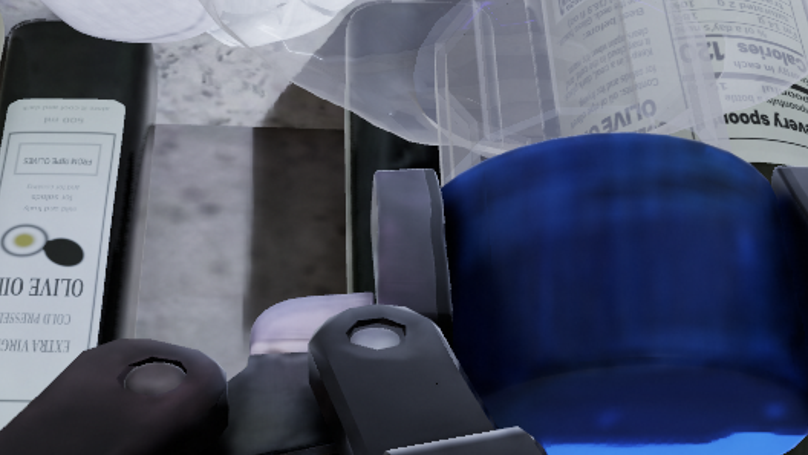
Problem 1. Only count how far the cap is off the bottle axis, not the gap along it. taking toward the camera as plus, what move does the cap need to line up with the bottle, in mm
-5.4 mm

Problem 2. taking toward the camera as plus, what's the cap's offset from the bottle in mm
+5.4 mm

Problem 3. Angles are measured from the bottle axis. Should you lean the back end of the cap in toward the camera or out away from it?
toward

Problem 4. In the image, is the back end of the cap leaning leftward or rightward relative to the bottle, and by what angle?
Leftward, 2°

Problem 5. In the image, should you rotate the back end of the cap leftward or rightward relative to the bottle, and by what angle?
Rightward, 2°
